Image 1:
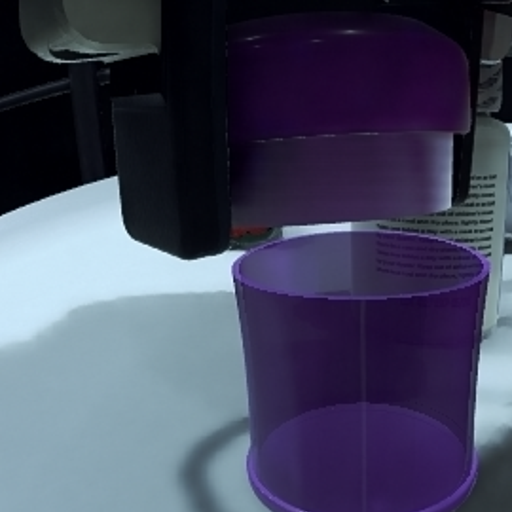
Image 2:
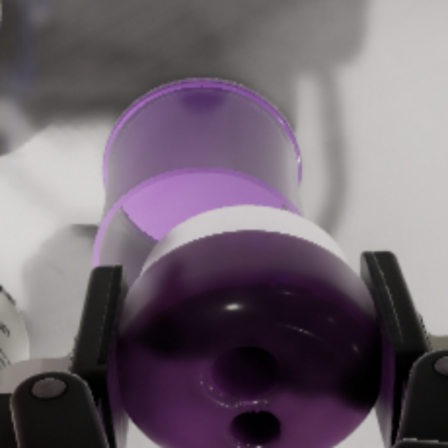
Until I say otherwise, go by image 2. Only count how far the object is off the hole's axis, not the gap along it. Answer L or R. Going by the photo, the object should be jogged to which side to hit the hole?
L
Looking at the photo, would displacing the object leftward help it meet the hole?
Yes
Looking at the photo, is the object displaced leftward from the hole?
No
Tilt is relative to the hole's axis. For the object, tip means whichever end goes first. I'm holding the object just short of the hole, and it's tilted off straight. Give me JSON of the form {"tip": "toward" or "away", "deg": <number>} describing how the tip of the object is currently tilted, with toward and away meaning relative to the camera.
{"tip": "toward", "deg": 4}
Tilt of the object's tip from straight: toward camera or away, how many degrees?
Toward, 4°
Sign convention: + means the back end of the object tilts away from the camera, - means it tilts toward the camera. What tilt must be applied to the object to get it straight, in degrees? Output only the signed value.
-4
